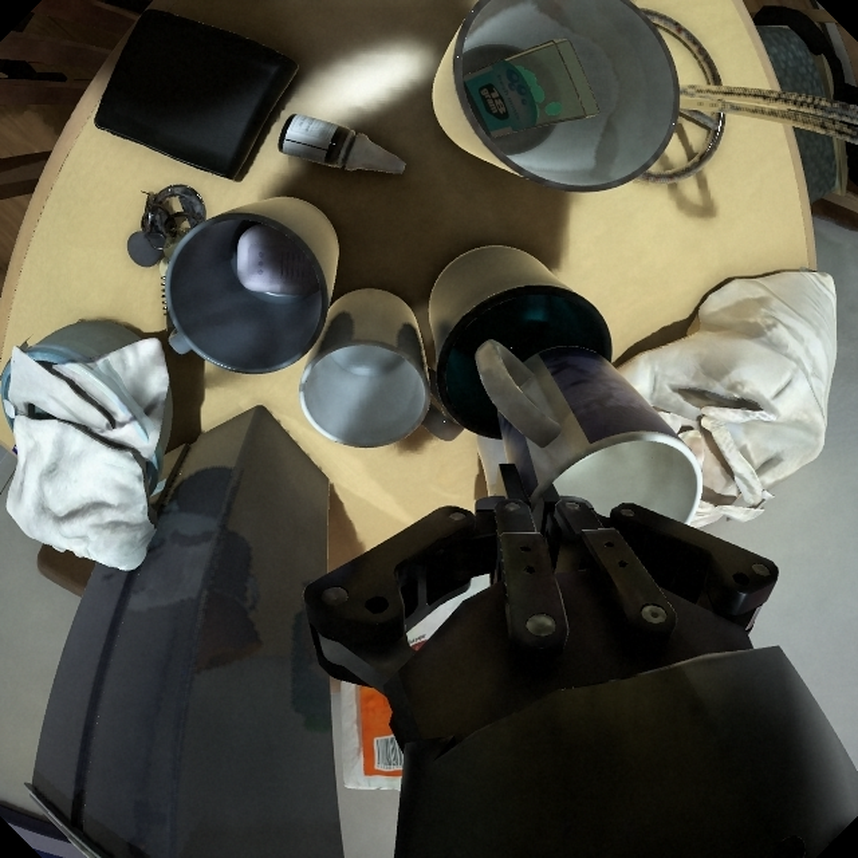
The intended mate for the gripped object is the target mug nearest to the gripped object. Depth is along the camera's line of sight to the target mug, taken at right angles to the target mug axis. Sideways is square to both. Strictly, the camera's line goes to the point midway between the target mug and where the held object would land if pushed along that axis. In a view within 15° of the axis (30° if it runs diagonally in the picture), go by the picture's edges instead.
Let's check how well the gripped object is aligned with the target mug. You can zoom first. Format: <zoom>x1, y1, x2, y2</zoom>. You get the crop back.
<zoom>310, 200, 770, 660</zoom>
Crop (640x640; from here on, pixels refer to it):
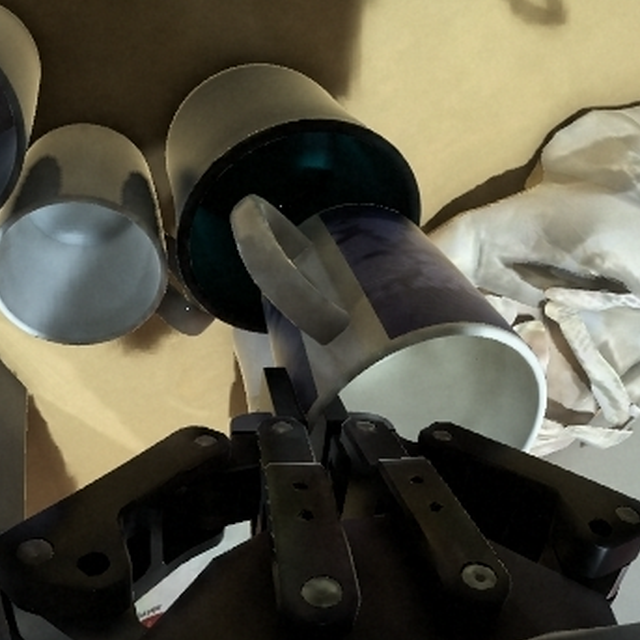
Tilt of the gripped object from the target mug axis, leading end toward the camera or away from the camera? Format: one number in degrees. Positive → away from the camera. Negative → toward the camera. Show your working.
Leading end at (350, 289)
50 mm back along its center line: (387, 357)
If it were straight, that would be at (396, 378)
The difference has a component of 19.3 px toward the camera
At about 1.71 px/mm, that's 19.3 / 1.71 = 11.3 mm
Its back end leans asin(11.3 / 50) = 13° that way, so its leading end points away from the camera
=> 13
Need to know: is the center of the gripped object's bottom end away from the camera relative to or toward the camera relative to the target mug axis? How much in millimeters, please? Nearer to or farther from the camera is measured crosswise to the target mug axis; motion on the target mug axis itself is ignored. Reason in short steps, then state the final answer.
Leading end at (350, 289), target mug at (306, 242)
Gap along the axis ≈ 10.2 mm
Pushed straight in, it lands at (342, 274)
Its miss has a component of 45.4 px away from the camera
Scale that way ≈ 1.84 px/mm
Offset = 45.4 / 1.84 = 24.7 mm
=> away, 24.7 mm
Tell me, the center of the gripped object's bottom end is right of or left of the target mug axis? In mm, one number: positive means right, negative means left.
7.3
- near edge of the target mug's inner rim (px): (253, 150)
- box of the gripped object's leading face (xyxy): [261, 202, 433, 364]
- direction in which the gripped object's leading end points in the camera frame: [0.03, -0.51, 0.86]
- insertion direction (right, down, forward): [-0.09, -0.66, 0.75]
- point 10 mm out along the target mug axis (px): (313, 256)
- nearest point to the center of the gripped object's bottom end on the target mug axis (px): (313, 257)
